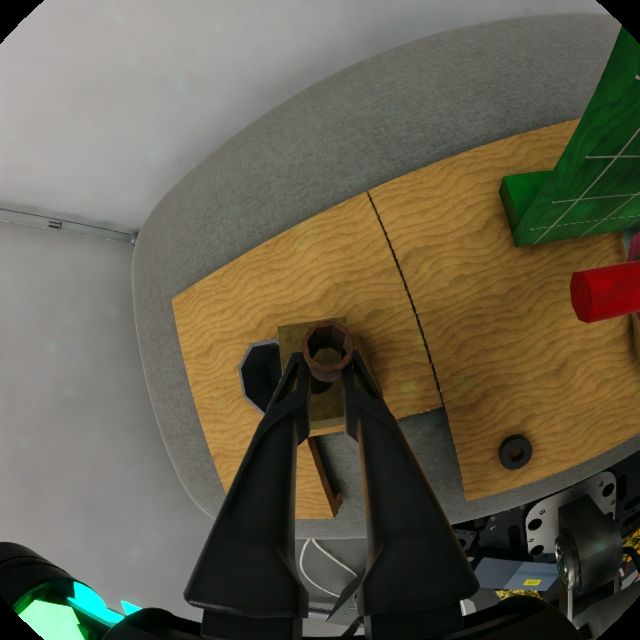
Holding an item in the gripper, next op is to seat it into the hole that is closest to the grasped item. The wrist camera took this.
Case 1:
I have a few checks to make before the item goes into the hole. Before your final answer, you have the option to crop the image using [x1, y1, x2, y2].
[240, 280, 400, 440]
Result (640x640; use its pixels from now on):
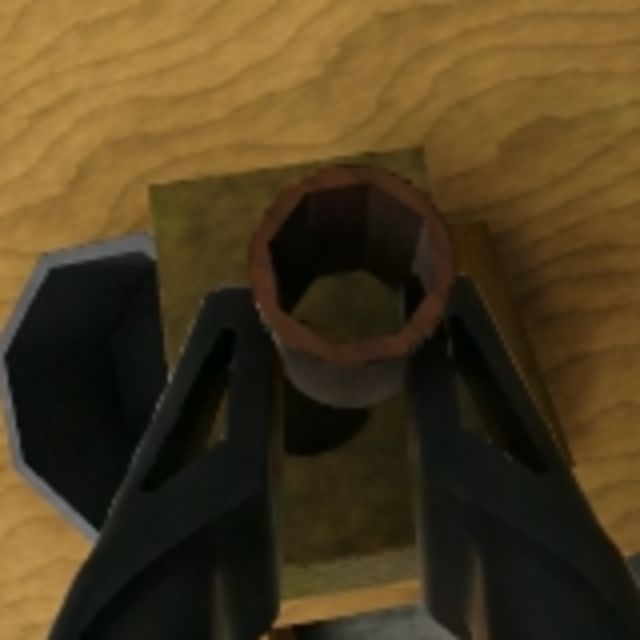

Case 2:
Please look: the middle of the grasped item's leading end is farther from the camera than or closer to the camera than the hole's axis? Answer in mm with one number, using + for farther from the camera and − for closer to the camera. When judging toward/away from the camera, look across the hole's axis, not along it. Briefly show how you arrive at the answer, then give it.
Leading end at (350, 331), hole at (303, 386)
Gap along the axis ≈ 21.1 mm
Pushed straight in, it lands at (348, 398)
Its miss has a component of 13.1 px closer to the camera
Scale that way ≈ 8.31 px/mm
Offset = 13.1 / 8.31 = 1.6 mm
Answer: -1.6

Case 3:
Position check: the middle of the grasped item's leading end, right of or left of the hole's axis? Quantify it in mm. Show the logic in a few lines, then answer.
Leading end at (350, 331), hole at (303, 386)
Gap along the axis ≈ 21.1 mm
Pushed straight in, it lands at (348, 398)
Its miss has a component of 44.1 px right
Scale that way ≈ 8.81 px/mm
Offset = 44.1 / 8.81 = 5.0 mm
Answer: 5.0 mm right

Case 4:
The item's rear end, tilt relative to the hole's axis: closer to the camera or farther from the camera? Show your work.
If it were straight, the item would be seen about 21° from end-on
It's seen about 9° from end-on
Its rear end leans 21 - 9 = 12° closer to the camera, so its leading end points farther from the camera
Answer: closer
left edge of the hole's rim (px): (231, 388)
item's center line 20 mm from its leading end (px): (351, 290)
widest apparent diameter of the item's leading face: 155 px
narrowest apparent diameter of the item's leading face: 151 px
